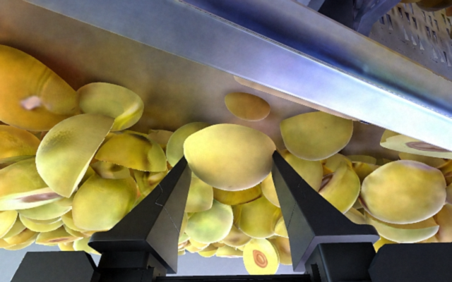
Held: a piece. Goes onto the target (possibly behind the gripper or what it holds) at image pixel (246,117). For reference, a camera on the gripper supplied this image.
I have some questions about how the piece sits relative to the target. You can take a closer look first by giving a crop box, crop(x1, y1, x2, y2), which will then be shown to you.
crop(180, 80, 310, 210)
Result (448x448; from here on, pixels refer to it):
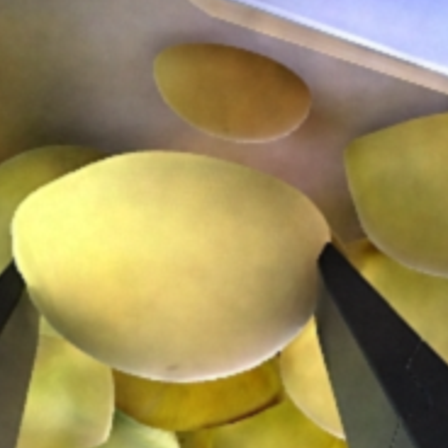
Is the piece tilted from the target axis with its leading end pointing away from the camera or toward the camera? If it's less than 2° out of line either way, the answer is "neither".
Away
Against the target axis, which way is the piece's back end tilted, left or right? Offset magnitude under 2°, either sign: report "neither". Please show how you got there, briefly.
Leading end at [173, 244]
20 mm back along its center line: [178, 327]
If it were straight, that would be at [165, 334]
The difference has a component of 12.8 px right
At about 4.9 px/mm, that's 12.8 / 4.9 = 2.6 mm
Its back end leans asin(2.6 / 20) = 7° that way, so its leading end points left
Answer: Right
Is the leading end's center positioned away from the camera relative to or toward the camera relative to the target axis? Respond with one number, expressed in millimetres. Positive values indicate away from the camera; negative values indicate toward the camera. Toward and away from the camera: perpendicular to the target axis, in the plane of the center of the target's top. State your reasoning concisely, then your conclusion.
Leading end at [173, 244], target at [229, 131]
Gap along the axis ≈ 30.2 mm
Pushed straight on, it lands at [185, 122]
Its miss has a component of 6.0 px toward the camera
Scale that way ≈ 2.07 px/mm
Offset = 6.0 / 2.07 = 2.9 mm
Answer: -2.9
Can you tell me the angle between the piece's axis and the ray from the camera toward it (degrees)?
58°
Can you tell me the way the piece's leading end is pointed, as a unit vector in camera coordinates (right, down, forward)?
[-0.04, -0.82, 0.57]
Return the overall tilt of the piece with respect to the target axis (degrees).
15°
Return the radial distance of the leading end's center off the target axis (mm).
10.7 mm
